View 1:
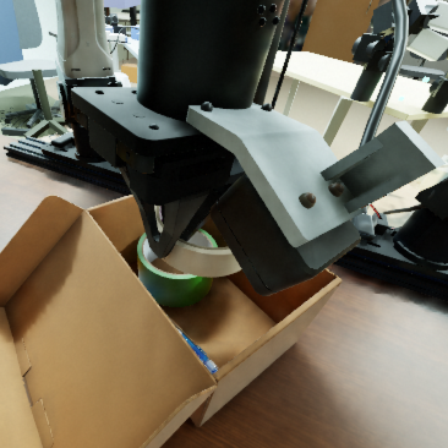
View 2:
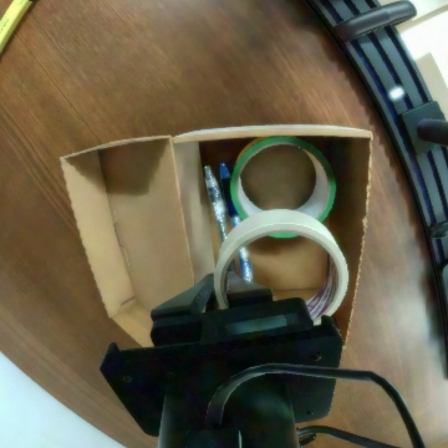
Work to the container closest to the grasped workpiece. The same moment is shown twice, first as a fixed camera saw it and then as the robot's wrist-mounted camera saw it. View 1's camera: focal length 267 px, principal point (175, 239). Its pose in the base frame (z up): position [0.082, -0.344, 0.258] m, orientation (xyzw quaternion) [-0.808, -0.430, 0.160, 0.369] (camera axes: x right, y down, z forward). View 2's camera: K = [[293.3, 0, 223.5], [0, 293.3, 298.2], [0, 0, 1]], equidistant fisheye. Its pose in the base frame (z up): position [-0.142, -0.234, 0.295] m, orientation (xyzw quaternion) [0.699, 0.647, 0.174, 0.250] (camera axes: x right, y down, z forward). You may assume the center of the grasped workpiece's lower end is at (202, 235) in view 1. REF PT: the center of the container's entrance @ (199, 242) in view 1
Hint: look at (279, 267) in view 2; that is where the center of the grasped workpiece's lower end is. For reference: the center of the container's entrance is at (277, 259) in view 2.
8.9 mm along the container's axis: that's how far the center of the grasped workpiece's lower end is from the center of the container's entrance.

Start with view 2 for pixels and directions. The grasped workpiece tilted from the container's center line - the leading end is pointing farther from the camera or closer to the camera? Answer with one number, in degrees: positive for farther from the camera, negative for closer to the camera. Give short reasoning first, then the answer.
If it were straight, the grasped workpiece would be seen about 29° from end-on
It's seen about 31° from end-on
Its back end leans 31 - 29 = 2° farther from the camera, so its leading end points closer to the camera
So: -2
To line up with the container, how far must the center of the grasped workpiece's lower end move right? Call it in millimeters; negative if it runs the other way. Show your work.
Leading end at (279, 267), container at (277, 259)
Gap along the axis ≈ 8.9 mm
Pushed straight in, it lands at (278, 262)
Its miss has a component of 0.3 px right
Scale that way ≈ 1.33 px/mm
Offset = 0.3 / 1.33 = 0.2 mm
So: -0.2
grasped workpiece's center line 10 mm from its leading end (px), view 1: (204, 226)
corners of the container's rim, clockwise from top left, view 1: (87, 211), (193, 177), (335, 279), (212, 376)
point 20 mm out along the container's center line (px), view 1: (202, 224)
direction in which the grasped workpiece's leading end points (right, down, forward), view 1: [-0.08, 0.72, 0.69]
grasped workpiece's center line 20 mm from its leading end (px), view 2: (281, 283)
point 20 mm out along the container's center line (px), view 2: (279, 273)
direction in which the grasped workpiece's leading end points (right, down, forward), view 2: [0.07, -0.60, 0.80]
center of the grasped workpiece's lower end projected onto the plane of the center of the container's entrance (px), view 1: (201, 243)
